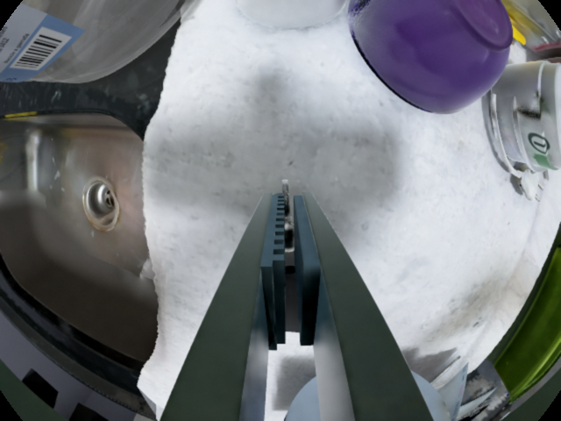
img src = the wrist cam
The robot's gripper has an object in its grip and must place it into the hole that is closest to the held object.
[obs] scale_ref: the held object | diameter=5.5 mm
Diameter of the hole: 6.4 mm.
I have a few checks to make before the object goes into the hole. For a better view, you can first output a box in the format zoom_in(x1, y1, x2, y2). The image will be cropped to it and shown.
zoom_in(210, 130, 360, 280)
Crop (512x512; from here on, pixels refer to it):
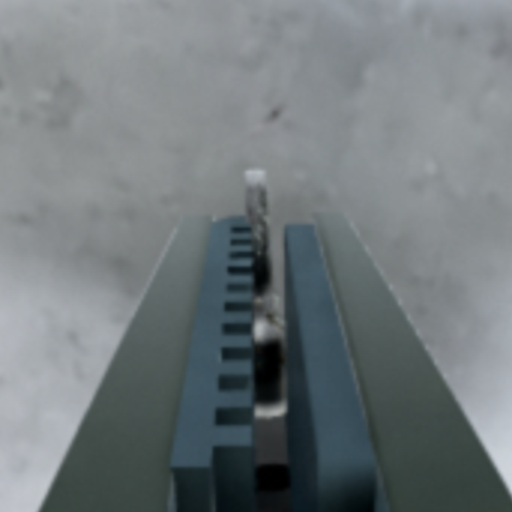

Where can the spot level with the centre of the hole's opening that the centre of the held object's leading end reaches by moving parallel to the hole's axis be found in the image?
x=269, y=468

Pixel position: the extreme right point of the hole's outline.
x=300, y=475

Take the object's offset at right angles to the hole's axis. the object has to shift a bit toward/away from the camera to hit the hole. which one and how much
toward, 1.9 mm

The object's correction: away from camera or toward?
Toward the camera.

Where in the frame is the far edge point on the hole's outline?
x=270, y=463

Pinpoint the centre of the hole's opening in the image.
x=271, y=477

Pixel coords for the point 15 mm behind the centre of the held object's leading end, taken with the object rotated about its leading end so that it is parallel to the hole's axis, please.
x=259, y=281

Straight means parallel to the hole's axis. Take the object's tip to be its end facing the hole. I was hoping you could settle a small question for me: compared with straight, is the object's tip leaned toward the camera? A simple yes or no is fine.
No

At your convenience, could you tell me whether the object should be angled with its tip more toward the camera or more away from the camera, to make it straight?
Toward

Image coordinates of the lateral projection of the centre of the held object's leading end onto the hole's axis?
x=268, y=419

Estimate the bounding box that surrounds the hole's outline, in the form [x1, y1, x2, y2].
[242, 463, 300, 491]

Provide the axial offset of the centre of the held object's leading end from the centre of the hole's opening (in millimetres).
7.3

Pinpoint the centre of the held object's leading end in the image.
x=266, y=411

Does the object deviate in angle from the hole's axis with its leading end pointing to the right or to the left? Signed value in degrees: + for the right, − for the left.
-0.4
